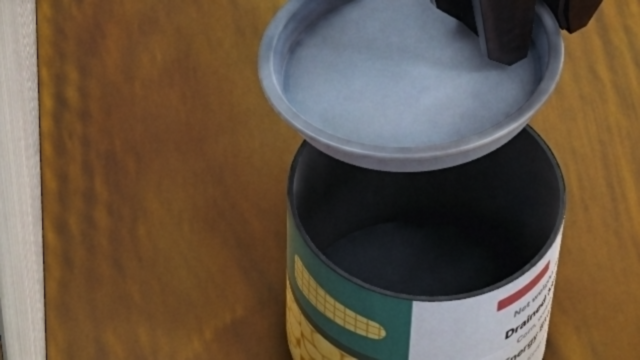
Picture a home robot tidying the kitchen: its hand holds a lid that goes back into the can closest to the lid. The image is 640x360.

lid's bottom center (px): [411, 79]
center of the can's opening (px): [426, 190]
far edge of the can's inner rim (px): [433, 91]
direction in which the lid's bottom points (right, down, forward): [0.07, 0.71, 0.70]
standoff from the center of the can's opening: 35.7 mm
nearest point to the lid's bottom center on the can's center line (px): [434, 86]
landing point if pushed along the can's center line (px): [404, 183]
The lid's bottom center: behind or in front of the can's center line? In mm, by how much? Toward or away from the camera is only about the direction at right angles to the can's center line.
behind, 1.6 mm
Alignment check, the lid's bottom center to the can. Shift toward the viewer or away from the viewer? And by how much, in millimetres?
toward, 1.6 mm
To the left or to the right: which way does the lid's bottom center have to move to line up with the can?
right
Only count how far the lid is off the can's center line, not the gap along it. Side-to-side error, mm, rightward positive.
-5.2 mm
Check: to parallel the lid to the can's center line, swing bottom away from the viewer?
yes
